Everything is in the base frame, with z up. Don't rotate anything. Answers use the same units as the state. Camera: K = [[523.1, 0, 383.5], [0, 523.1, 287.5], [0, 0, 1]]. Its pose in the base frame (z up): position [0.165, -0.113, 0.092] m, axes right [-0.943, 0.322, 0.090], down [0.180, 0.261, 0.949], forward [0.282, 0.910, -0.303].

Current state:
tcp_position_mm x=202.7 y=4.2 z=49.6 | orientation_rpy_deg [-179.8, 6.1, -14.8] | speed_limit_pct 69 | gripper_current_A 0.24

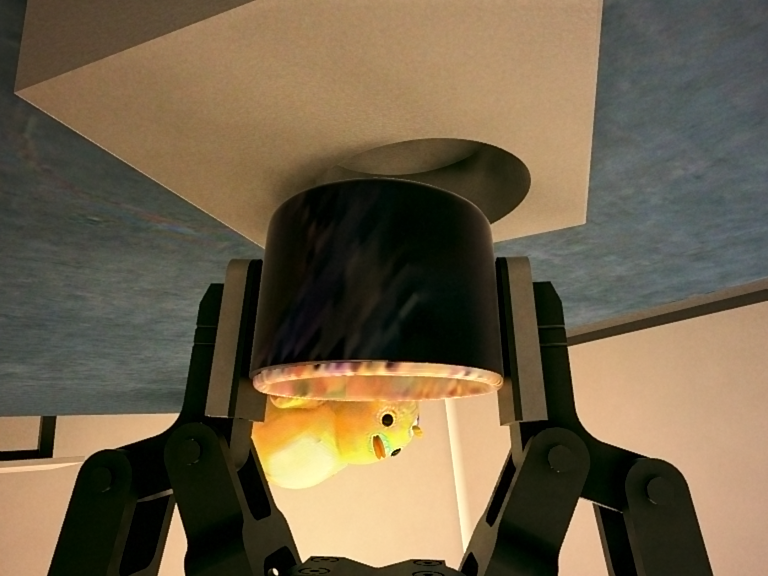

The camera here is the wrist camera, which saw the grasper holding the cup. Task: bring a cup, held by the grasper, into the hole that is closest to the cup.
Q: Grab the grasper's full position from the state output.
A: x=202.7 y=4.2 z=49.6
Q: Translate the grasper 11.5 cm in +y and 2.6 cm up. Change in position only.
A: x=0.0 y=115.0 z=26.0
